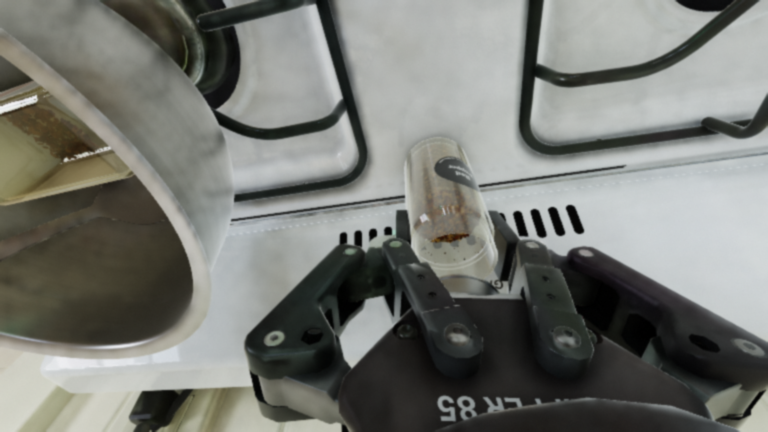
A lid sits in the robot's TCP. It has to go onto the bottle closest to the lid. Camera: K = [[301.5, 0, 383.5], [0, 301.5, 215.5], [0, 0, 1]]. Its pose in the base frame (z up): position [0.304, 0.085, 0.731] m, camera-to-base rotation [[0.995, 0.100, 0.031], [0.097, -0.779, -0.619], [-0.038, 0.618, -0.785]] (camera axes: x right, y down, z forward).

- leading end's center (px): [454, 314]
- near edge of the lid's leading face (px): [446, 273]
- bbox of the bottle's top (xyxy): [412, 230, 498, 289]
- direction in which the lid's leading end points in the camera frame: [0.03, -0.40, 0.92]
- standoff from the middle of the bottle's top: 14 mm
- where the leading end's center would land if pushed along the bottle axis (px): [450, 290]

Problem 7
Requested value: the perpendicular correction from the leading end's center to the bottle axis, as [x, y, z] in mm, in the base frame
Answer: [-2.9, 20.1, 0.0]

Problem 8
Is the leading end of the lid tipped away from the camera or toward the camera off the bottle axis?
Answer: away

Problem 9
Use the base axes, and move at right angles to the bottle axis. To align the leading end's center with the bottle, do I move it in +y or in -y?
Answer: +y

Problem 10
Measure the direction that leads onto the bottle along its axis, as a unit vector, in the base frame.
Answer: [0.00, 0.00, -1.00]

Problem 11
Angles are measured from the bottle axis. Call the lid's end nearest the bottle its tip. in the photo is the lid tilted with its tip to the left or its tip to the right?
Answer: left

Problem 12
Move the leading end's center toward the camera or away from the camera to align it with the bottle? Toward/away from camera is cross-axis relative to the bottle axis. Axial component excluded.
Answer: toward

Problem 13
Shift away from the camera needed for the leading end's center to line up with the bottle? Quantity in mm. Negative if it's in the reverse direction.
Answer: -20

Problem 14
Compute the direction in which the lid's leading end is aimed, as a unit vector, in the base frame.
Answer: [0.02, -0.25, -0.97]

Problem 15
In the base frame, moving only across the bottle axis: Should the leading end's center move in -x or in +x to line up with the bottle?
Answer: -x
